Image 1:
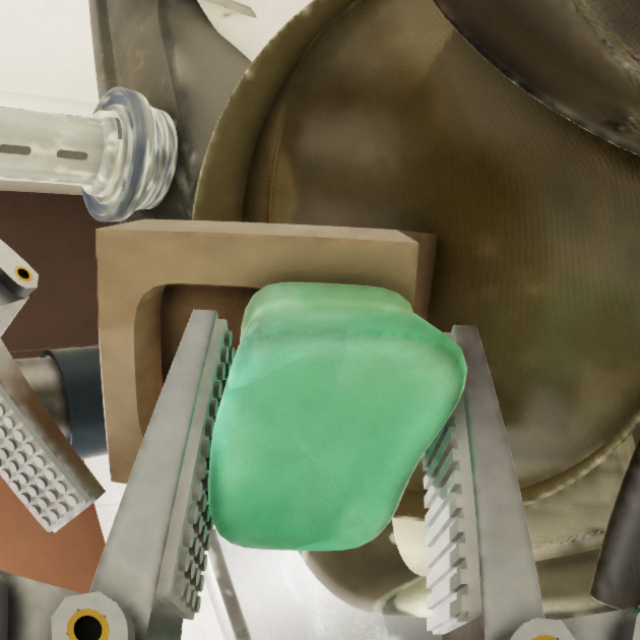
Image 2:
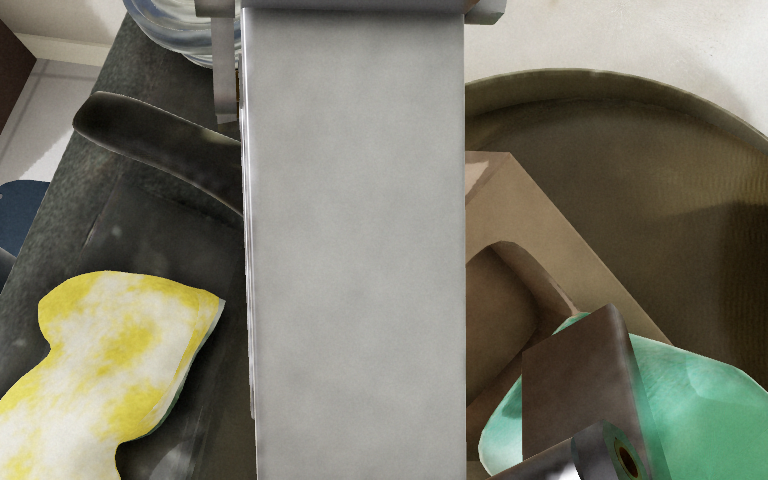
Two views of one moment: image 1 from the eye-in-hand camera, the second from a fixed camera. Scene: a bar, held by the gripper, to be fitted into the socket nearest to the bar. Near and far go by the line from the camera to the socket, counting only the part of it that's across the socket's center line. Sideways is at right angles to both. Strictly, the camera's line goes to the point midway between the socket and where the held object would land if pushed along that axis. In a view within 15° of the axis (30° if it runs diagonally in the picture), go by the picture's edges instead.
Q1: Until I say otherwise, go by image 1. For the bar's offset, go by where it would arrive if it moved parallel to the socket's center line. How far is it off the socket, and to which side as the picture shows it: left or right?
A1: 26.1 mm to the right
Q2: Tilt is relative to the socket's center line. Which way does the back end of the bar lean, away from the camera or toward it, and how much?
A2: Toward the camera, 5.3 degrees.
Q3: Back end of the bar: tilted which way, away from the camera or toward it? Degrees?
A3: Toward the camera, 5.3°
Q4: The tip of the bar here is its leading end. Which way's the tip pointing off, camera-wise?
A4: Away from the camera.
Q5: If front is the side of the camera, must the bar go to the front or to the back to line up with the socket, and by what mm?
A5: To the back, 8.7 mm.
